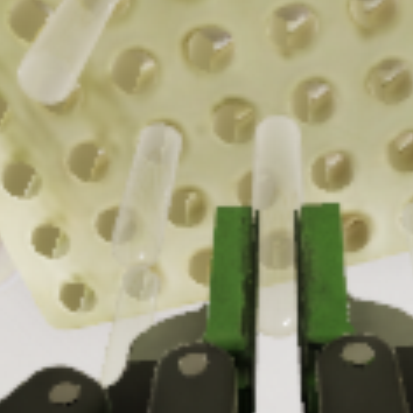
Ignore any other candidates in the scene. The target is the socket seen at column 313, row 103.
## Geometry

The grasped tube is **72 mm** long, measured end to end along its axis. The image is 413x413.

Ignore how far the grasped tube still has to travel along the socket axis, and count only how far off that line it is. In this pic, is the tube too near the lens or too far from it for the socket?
Too far
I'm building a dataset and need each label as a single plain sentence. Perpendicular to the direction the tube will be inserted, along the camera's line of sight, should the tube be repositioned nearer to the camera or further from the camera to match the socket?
It should be repositioned nearer to the camera.
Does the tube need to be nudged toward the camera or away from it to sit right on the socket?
Toward it
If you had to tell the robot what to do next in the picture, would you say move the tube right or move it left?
I'd say move it right.
